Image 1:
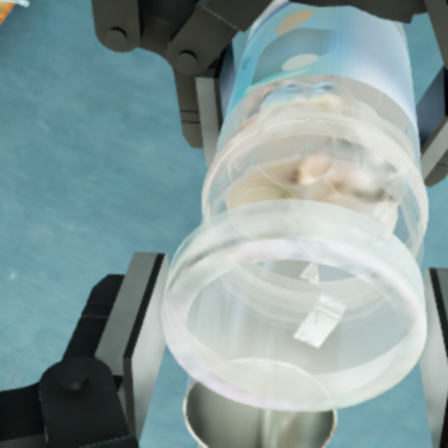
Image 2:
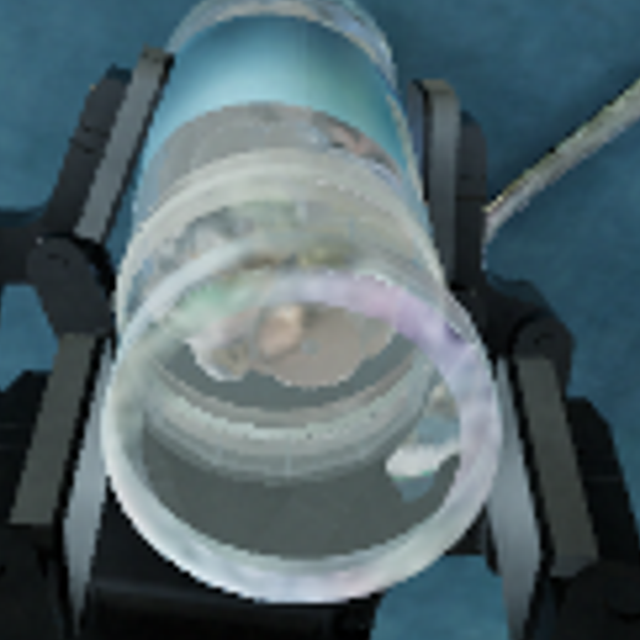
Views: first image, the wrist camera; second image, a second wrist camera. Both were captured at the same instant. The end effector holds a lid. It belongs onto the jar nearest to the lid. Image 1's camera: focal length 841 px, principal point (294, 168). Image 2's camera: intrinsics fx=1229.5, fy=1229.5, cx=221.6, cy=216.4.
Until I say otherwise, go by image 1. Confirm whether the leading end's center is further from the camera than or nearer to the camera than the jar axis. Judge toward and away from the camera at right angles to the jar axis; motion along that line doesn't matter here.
Further
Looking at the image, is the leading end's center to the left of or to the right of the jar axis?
Left
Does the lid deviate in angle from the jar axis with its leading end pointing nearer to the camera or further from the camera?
Nearer
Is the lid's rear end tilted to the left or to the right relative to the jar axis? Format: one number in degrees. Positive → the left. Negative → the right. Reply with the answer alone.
-1
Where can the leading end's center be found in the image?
(295, 295)
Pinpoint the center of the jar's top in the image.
(308, 246)
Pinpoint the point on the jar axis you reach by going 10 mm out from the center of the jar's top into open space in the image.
(306, 273)
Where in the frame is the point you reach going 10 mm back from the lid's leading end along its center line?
(292, 331)
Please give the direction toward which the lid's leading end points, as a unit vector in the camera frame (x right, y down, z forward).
[0.05, -0.63, 0.78]
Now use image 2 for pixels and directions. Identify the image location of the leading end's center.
(299, 404)
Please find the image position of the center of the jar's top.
(285, 360)
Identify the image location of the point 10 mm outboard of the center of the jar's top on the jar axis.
(285, 400)
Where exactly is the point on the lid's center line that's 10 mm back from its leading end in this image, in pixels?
(300, 442)
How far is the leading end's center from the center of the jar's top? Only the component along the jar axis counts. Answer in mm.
14 mm
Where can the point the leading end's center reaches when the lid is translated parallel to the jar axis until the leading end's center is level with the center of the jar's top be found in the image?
(298, 346)
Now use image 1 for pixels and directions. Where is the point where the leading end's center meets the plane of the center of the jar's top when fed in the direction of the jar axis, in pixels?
(298, 256)
